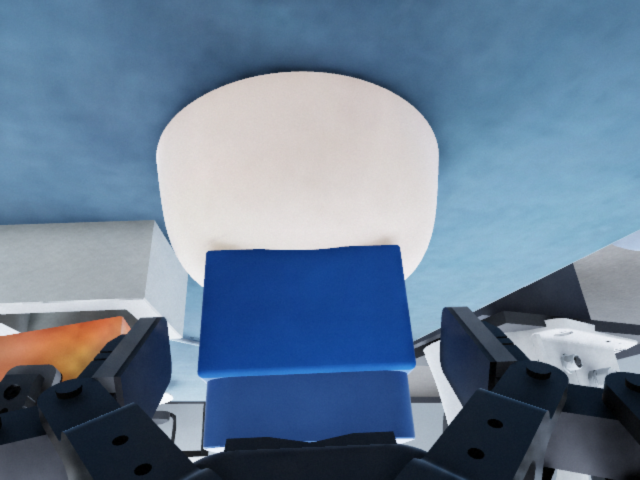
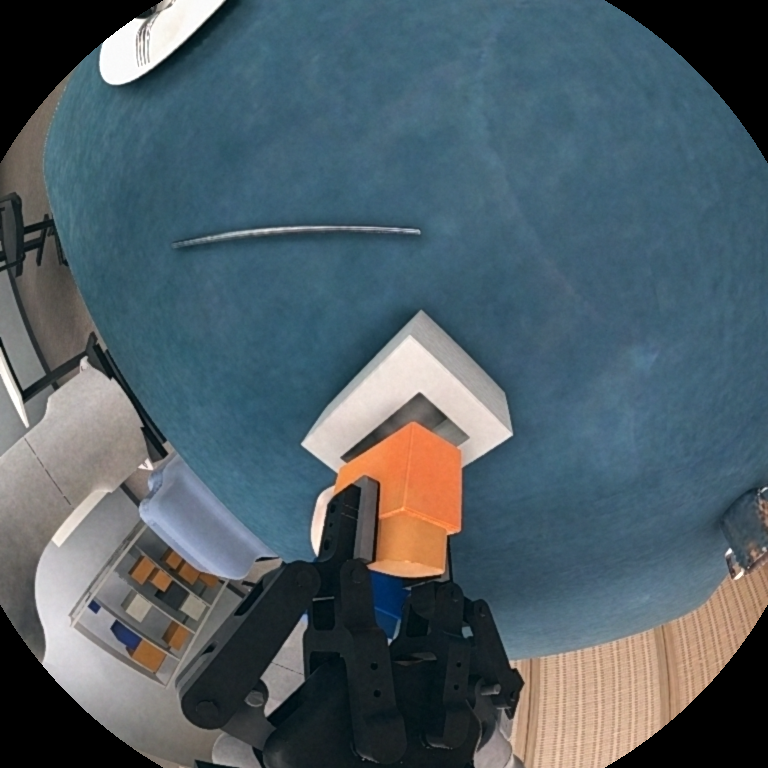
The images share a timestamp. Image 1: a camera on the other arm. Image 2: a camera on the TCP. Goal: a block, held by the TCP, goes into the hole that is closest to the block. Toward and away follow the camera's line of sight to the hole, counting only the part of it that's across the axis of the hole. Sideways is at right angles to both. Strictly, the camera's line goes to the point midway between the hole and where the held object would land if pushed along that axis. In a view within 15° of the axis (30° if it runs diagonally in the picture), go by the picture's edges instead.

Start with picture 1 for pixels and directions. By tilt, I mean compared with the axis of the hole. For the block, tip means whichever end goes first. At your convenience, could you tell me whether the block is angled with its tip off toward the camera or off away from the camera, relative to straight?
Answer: Away
